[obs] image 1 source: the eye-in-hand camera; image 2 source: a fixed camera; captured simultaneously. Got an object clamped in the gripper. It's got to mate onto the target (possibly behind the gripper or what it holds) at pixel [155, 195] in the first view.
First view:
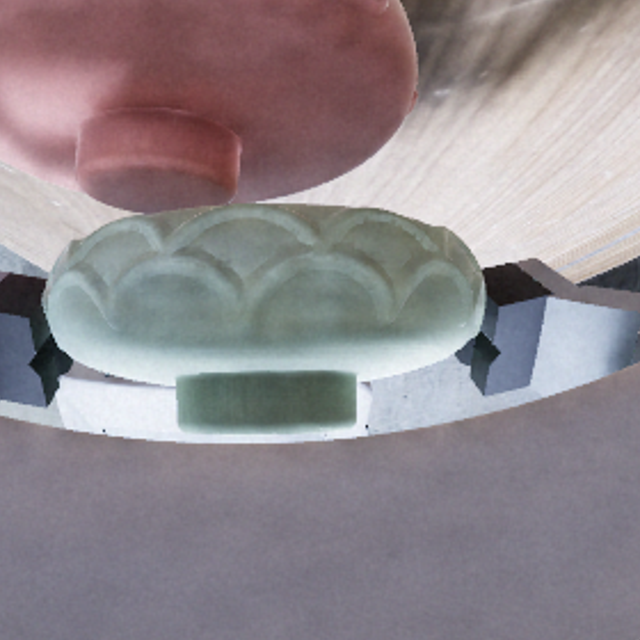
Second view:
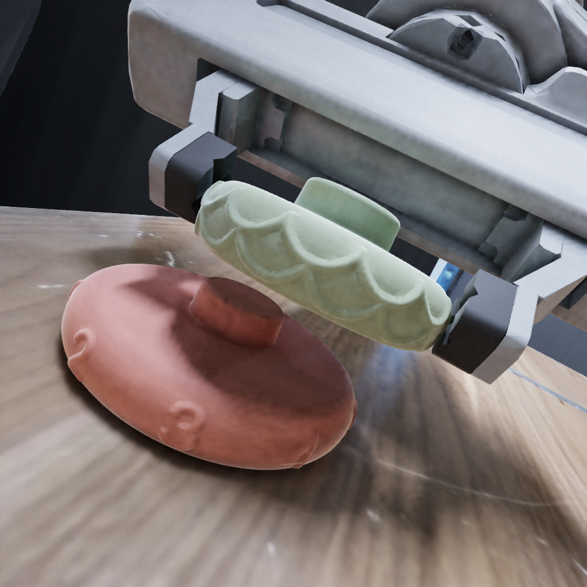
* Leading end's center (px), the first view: [263, 275]
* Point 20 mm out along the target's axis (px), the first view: [149, 321]
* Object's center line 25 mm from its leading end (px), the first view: [267, 424]
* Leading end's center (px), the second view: [306, 294]
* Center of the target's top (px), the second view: [245, 296]
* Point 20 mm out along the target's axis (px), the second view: [275, 233]
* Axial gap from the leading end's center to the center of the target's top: 0.0111 m
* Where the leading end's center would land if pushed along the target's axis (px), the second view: [287, 331]
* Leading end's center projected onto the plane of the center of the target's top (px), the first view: [261, 212]
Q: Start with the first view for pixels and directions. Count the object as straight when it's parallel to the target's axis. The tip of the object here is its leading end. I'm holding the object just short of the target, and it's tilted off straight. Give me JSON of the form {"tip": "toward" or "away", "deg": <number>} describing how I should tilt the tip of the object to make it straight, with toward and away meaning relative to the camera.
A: {"tip": "toward", "deg": 8.1}
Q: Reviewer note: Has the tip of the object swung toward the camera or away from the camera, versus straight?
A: The tip has swung 8.1° away from the camera.
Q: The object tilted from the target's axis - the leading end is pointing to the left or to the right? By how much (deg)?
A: Right, 1.3 deg
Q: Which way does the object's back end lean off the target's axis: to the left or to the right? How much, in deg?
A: Left, 1.3 deg
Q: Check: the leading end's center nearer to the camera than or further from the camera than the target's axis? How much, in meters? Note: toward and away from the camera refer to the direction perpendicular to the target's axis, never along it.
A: Further, 0.0077 m
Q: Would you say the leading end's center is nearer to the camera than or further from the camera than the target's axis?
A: Further
